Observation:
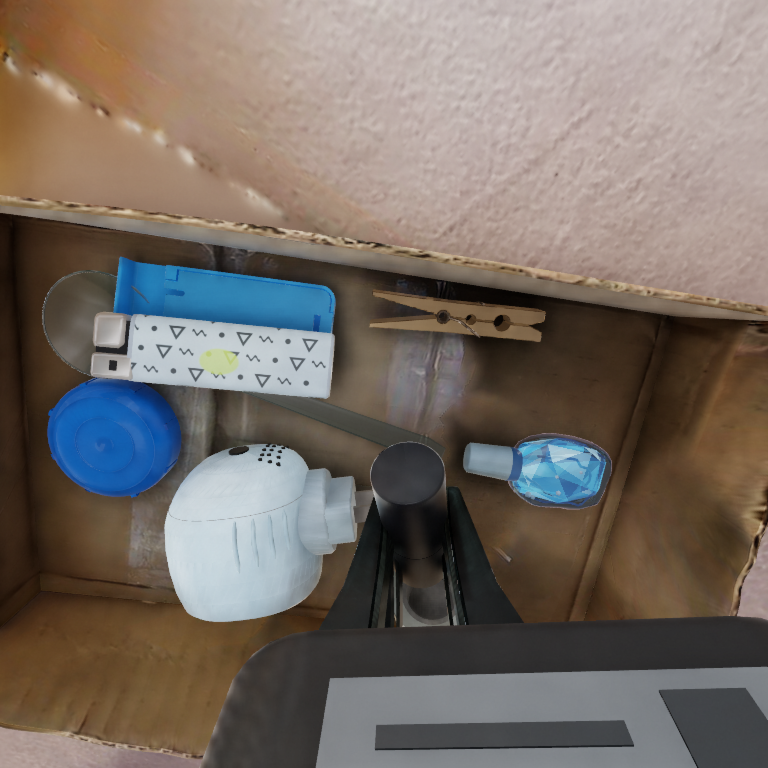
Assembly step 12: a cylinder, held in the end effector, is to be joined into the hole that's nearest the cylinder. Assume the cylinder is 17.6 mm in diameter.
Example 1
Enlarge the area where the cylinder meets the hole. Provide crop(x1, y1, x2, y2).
crop(310, 370, 570, 630)
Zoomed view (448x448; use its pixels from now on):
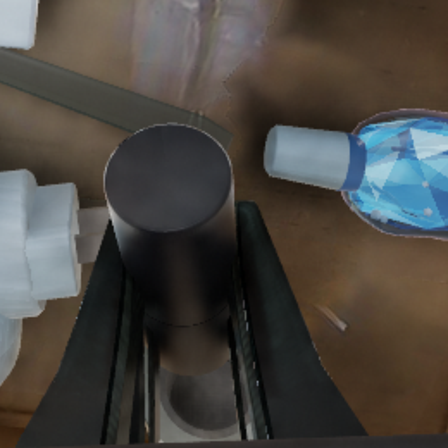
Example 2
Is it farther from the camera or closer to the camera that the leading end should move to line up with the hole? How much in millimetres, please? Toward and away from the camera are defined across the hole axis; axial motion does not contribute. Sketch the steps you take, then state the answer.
Leading end at [191, 327], hole at [210, 383]
Gap along the axis ≈ 30.4 mm
Pushed straight in, it lands at [200, 389]
Its miss has a component of 4.9 px closer to the camera
Scale that way ≈ 4.98 px/mm
Offset = 4.9 / 4.98 = 1.0 mm
Answer: 1.0 mm farther
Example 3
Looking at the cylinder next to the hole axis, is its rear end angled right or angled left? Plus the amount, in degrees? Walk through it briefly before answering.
Leading end at [191, 327]
50 mm back along its center line: [167, 177]
If it were straight, that would be at [168, 174]
The difference has a component of 1.3 px left
At about 7.34 px/mm, that's 1.3 / 7.34 = 0.2 mm
Its rear end leans asin(0.2 / 50) = 0° that way
Answer: 0°
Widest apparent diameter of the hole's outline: 92 px
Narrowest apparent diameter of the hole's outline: 89 px
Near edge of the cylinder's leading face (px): [197, 377]
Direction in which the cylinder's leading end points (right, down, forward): [0.12, 0.68, 0.73]
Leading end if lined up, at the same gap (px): [202, 320]
